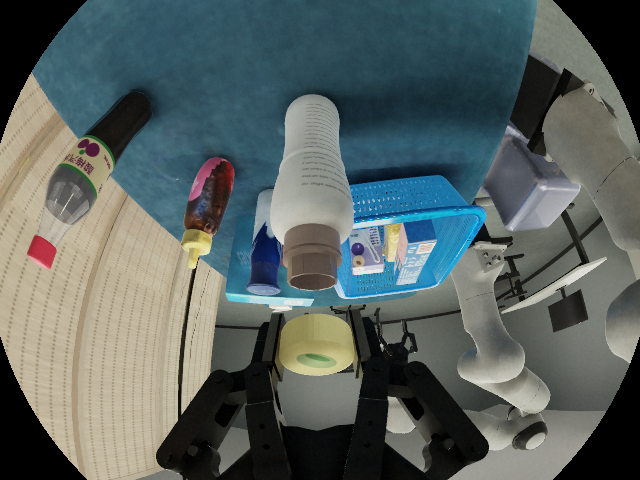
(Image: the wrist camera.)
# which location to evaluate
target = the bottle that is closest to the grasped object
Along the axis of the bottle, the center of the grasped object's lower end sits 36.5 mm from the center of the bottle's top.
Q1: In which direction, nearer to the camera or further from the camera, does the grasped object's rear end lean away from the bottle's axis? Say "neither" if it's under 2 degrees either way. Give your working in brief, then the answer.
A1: If it were straight, the grasped object would be seen about 83° from end-on
It's seen about 55° from end-on
Its rear end leans 83 - 55 = 28° nearer to the camera, so its leading end points further from the camera
=> Nearer
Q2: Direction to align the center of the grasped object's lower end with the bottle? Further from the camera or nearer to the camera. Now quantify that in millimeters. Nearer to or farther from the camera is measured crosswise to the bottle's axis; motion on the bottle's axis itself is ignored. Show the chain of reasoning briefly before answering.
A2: Leading end at [316, 334], bottle at [312, 282]
Gap along the axis ≈ 36.5 mm
Pushed straight on, it lands at [315, 276]
Its miss has a component of 6.5 px nearer to the camera
Scale that way ≈ 0.55 px/mm
Offset = 6.5 / 0.55 = 11.8 mm
=> Further, 11.8 mm
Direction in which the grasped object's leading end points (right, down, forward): [-0.03, -0.53, 0.85]
